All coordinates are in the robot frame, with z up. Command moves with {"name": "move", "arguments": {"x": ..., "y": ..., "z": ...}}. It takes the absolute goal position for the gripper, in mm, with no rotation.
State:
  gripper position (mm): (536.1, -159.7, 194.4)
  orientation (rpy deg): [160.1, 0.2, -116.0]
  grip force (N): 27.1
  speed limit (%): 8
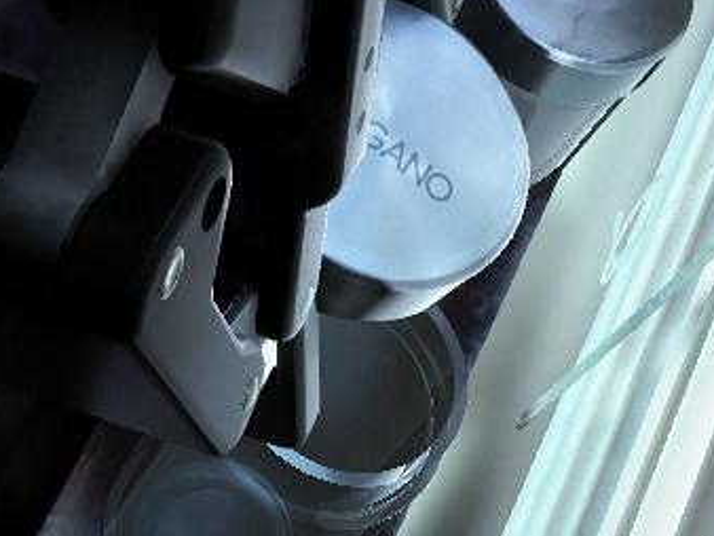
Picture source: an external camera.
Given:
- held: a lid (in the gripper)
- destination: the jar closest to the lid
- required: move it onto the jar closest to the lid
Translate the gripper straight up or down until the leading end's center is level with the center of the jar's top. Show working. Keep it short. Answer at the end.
Now at (536.1, -159.7, 194.4)
Move by (0.0, 0.0, -33.9)
x: 536.1 + 0.0 = 536.1
y: -159.7 + 0.0 = -159.7
z: 194.4 - 33.9 = 160.5
=> {"name": "move", "arguments": {"x": 536.1, "y": -159.7, "z": 160.5}}
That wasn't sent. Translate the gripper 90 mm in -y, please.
{"name": "move", "arguments": {"x": 536.1, "y": -249.7, "z": 194.4}}
